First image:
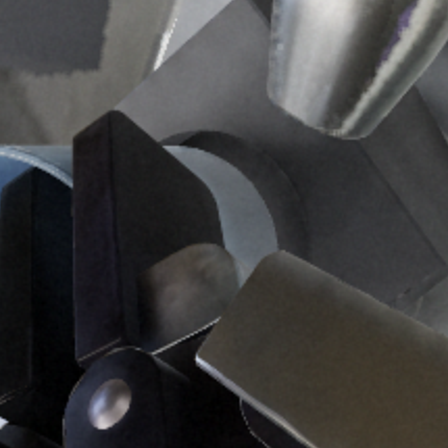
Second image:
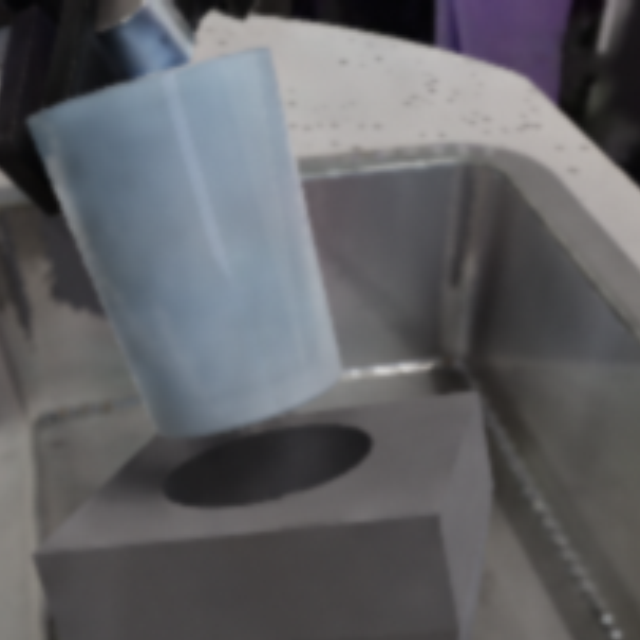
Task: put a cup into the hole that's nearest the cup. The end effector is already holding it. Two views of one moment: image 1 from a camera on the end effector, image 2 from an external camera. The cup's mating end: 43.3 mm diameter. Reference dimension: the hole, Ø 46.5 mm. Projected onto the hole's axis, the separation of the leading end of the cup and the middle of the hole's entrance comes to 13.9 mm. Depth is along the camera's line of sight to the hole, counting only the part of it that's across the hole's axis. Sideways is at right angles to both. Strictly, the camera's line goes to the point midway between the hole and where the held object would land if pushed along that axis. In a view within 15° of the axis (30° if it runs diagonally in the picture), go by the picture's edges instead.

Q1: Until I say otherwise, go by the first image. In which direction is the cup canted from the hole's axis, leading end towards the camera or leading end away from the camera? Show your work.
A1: Leading end at (178, 250)
10 mm back along its center line: (158, 258)
If it were straight, that would be at (155, 260)
The difference has a component of 3.6 px towards the camera
At about 4.56 px/mm, that's 3.6 / 4.56 = 0.8 mm
Its tail end leans asin(0.8 / 10) = 5° that way, so its leading end points away from the camera
=> Away

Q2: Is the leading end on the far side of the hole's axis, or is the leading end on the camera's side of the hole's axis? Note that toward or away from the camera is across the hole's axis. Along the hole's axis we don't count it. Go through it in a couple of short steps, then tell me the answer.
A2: The first image: leading end at (178, 250), hole at (205, 239)
The second image: leading end at (249, 402), hole at (267, 462)
Let g be the gap along the axis, d the offset away from the first image's camera, and s the offset downward in the first image
s ≈ 0.0 mm
In the first image it looks 5.7 mm out along the axis: 0.46 g + 0.89 d = 5.7
In the second image it looks 13.3 mm out along the axis: 0.95 g - 0.18 d + 0.26 s = 13.3
Solving: g = 13.9 mm, d = -0.8 mm
=> Camera's side
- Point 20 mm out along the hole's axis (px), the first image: (161, 257)
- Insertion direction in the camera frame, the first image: [0.46, -0.11, 0.88]
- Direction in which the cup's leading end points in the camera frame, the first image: [0.40, -0.08, 0.92]
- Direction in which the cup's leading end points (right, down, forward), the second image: [0.27, 0.90, 0.33]
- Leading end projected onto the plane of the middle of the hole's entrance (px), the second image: (264, 463)
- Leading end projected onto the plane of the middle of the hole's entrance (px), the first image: (208, 237)
